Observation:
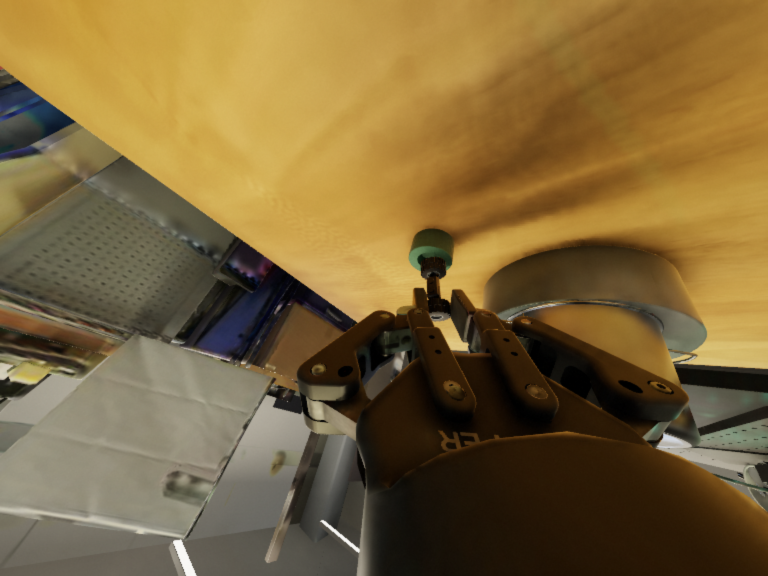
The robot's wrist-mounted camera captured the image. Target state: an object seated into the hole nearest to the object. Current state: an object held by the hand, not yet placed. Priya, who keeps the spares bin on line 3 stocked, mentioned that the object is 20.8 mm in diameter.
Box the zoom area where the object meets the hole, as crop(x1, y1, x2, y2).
crop(360, 250, 480, 370)
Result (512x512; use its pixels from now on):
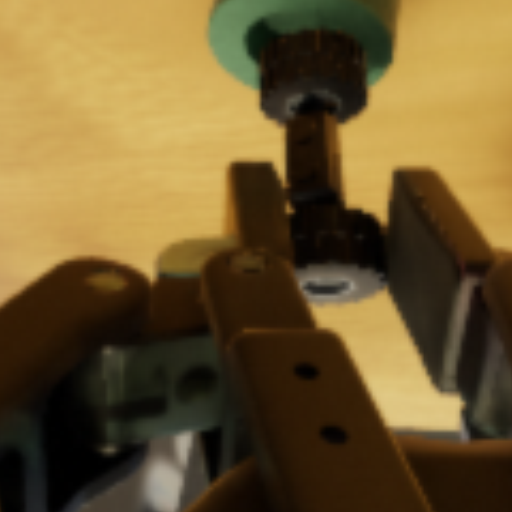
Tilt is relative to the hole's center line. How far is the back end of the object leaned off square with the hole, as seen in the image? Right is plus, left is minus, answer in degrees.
12°
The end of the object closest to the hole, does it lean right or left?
It leans left.
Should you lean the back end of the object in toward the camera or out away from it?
toward
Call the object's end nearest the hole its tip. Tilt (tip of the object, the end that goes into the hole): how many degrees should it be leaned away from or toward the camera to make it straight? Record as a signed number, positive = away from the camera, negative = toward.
3°
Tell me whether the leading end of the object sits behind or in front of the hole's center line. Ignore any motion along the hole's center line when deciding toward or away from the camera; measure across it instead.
In front
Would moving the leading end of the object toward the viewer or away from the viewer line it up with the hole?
Away
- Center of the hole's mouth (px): (297, 47)
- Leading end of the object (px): (310, 56)
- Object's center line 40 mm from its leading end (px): (323, 241)
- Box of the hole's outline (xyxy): [244, 11, 352, 80]
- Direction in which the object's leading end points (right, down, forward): [0.05, -0.88, 0.48]
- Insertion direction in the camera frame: [0.25, -0.83, 0.49]
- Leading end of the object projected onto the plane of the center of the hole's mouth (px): (313, 42)
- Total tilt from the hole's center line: 12°
